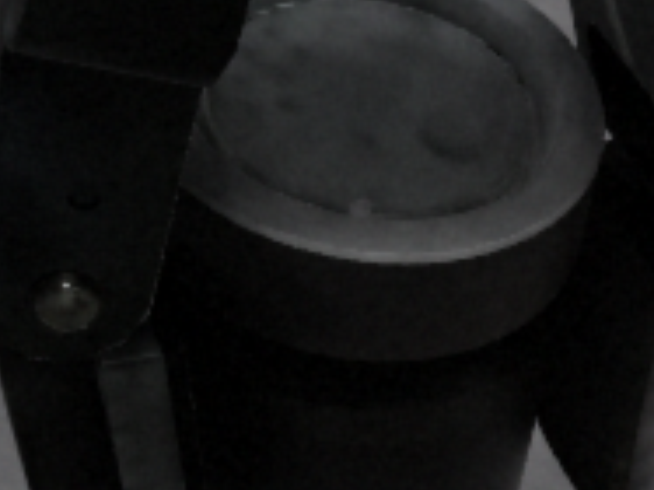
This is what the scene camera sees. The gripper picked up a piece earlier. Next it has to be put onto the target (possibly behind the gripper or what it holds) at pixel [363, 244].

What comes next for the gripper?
It's lined up and straight, so push it straight on.
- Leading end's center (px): [368, 194]
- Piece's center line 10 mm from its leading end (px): [374, 110]
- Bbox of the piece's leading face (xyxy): [136, 51, 579, 361]
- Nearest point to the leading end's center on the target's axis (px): [366, 196]
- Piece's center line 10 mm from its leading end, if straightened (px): [373, 111]
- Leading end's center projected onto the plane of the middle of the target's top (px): [365, 242]
